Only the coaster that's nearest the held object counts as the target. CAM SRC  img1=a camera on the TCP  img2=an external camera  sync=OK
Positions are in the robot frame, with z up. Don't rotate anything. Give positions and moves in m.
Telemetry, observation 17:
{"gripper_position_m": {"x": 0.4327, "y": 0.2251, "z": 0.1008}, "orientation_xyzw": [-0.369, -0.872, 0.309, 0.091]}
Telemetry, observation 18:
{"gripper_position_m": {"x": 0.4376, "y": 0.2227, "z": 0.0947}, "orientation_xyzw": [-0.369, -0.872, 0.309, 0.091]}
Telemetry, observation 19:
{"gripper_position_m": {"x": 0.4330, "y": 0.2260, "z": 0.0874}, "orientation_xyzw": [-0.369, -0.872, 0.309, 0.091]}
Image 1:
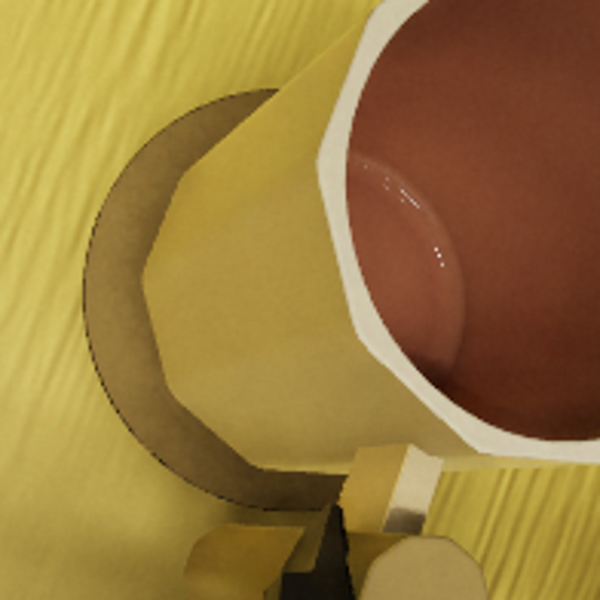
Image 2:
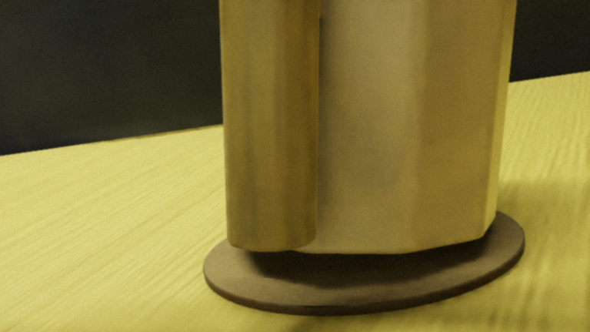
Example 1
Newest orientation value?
[-0.369, -0.872, 0.309, 0.091]
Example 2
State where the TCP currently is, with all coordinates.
{"x": 0.4330, "y": 0.2260, "z": 0.0874}
